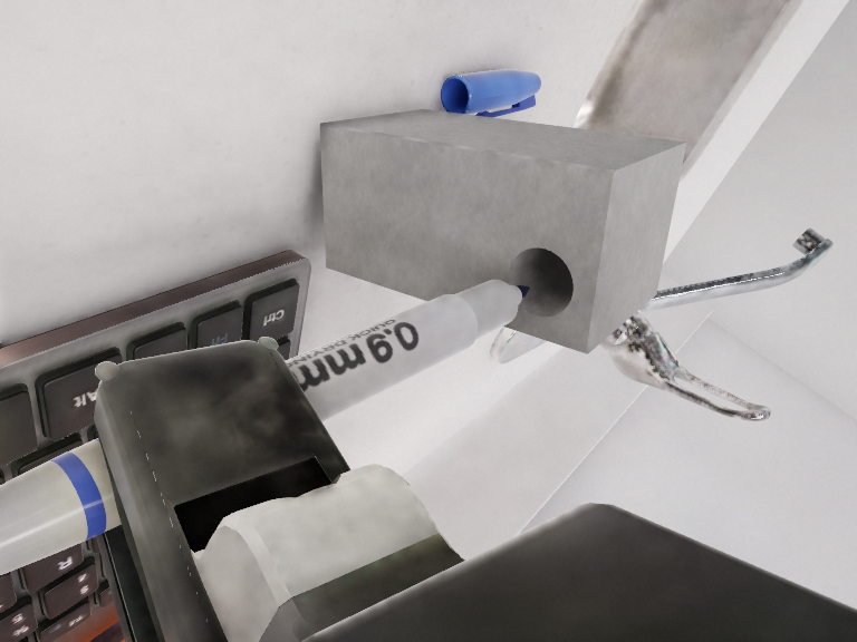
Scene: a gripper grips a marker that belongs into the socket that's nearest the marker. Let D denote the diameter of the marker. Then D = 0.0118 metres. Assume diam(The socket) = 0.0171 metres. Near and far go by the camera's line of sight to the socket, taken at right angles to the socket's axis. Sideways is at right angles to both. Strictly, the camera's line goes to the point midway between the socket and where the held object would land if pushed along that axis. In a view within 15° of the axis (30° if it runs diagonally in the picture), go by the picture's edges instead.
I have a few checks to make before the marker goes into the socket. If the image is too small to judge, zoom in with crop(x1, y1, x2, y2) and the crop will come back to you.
crop(410, 210, 650, 450)
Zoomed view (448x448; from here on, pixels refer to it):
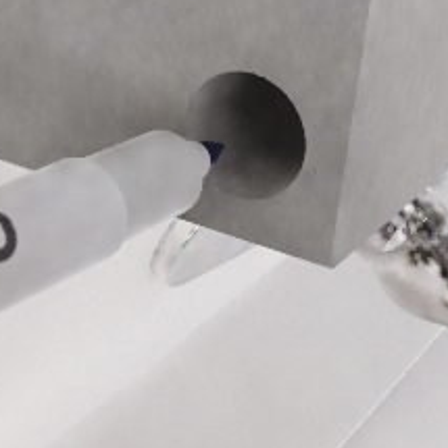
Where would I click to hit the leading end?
x=222, y=146
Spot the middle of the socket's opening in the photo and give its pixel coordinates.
x=243, y=136
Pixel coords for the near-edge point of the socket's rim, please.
x=294, y=106
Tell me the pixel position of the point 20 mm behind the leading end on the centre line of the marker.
x=134, y=186
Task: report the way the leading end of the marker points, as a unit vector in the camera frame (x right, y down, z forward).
[0.62, -0.27, 0.74]
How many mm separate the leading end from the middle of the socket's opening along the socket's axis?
2.7 mm
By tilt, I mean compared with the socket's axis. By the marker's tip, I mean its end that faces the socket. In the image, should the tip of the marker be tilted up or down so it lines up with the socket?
up
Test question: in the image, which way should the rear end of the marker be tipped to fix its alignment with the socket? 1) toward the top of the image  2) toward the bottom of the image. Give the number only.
2
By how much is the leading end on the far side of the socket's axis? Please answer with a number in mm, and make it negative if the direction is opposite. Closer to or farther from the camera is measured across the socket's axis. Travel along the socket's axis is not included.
1.7
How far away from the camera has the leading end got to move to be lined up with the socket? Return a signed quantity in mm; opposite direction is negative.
-1.7
